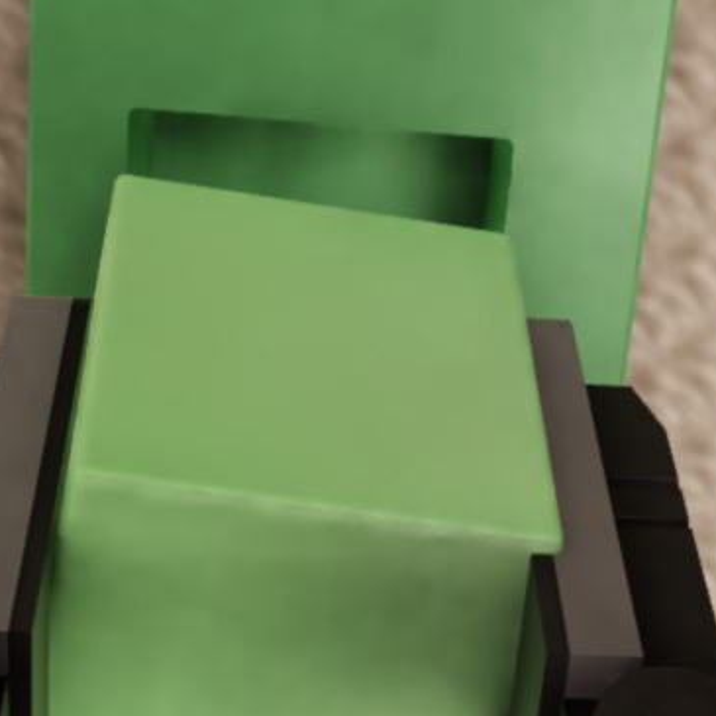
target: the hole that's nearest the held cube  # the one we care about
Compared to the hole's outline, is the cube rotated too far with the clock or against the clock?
with

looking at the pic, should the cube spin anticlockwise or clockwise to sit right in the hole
anticlockwise

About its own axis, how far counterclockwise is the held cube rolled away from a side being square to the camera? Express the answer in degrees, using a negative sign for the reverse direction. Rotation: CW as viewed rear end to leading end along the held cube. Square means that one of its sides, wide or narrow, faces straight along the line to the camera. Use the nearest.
-10

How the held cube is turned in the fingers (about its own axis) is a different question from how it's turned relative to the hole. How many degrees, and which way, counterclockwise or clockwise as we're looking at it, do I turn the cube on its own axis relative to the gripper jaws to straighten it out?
7 degrees counterclockwise

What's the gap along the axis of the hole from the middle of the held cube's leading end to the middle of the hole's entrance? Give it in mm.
14.7 mm

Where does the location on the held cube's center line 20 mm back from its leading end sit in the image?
(278, 525)

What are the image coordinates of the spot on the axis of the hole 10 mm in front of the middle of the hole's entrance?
(303, 350)

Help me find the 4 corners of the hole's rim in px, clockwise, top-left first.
(128, 107), (514, 139), (479, 459), (117, 426)

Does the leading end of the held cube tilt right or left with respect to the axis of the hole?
Left

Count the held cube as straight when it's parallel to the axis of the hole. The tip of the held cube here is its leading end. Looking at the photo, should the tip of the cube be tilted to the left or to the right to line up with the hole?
To the right.

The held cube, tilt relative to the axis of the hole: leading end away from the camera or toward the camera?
Toward

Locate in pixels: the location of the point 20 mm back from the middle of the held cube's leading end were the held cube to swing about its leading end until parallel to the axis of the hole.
(263, 513)

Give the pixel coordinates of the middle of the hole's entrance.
(309, 288)

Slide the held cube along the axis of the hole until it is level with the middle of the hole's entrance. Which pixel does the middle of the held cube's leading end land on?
(291, 266)

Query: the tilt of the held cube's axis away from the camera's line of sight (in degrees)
41

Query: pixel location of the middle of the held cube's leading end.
(280, 359)

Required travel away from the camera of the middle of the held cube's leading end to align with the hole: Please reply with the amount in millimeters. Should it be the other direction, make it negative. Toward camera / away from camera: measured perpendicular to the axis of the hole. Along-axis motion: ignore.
+2.3

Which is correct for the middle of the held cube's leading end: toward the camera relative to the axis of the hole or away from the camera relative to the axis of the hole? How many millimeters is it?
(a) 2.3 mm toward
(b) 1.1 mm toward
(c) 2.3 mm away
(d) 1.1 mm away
a

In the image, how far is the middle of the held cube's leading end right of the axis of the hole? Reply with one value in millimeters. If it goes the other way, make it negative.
-2.0

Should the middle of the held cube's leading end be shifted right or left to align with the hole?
Right

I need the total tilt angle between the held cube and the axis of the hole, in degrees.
5
